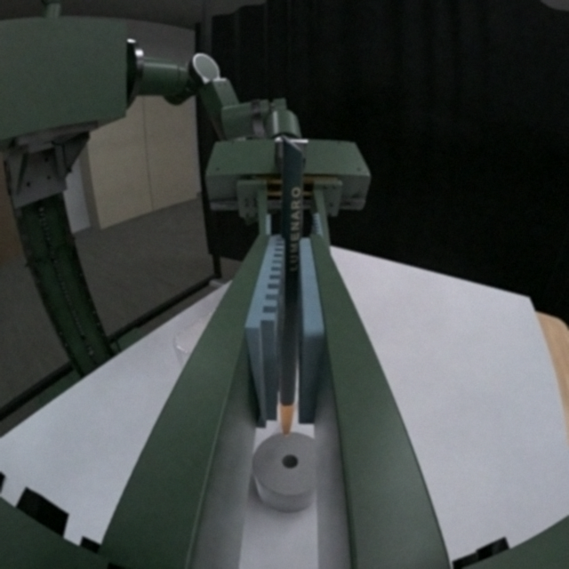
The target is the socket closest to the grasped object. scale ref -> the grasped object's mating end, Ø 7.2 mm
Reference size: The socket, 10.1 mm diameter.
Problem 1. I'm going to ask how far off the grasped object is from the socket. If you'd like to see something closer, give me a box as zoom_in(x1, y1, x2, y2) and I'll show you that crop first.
zoom_in(230, 400, 330, 500)
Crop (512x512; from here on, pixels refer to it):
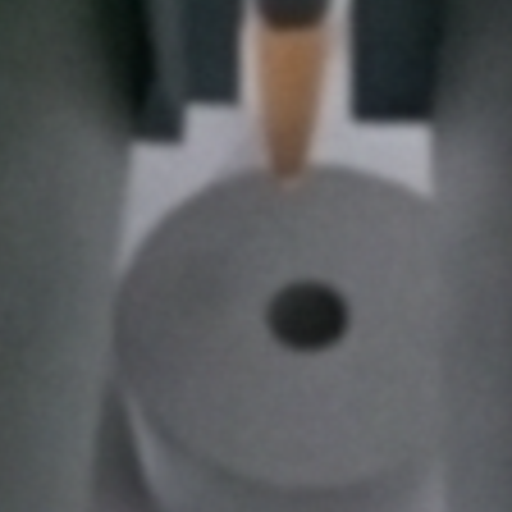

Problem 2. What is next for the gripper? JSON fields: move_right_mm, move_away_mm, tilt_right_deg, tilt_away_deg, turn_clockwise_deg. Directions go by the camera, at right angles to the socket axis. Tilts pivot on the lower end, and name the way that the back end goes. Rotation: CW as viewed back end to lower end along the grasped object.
{"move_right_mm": 2.7, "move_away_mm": -7.8, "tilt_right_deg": -1, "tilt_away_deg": 6, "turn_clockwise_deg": 0}
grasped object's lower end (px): [287, 187]
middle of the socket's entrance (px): [307, 316]
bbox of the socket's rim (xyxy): [265, 281, 349, 352]
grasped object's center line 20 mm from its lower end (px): [289, 109]
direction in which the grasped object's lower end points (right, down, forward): [-0.01, 0.82, 0.57]
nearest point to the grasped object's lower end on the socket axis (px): [310, 245]
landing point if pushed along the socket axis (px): [286, 261]
